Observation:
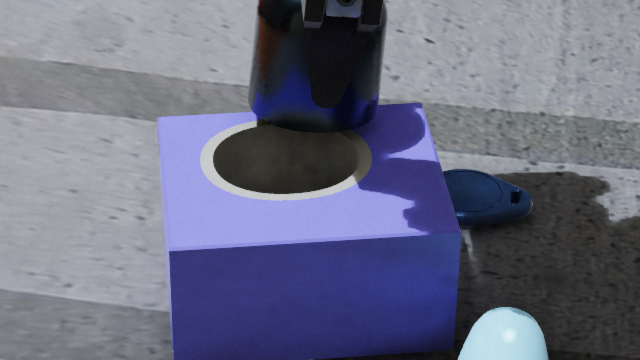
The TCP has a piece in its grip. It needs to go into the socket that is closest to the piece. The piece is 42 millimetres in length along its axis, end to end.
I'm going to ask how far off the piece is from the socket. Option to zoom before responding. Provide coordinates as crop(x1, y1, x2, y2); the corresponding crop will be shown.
crop(140, 0, 480, 340)
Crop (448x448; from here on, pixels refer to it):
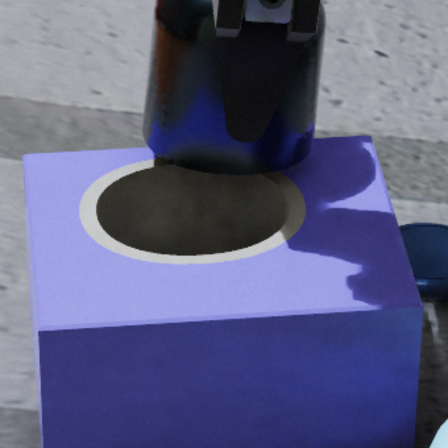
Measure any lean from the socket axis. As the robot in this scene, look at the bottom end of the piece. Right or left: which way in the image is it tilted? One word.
left
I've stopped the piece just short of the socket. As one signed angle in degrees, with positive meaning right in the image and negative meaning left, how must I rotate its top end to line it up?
-5°
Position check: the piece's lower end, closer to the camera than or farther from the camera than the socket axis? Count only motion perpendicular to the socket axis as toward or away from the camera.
Farther
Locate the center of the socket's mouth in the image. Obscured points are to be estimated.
(192, 207)
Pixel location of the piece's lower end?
(227, 135)
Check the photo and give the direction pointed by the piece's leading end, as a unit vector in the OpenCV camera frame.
[-0.09, 0.82, 0.56]
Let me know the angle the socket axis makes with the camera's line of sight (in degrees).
56
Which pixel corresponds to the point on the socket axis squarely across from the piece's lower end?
(192, 184)
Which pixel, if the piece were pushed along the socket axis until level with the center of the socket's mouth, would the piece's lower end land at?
(227, 159)
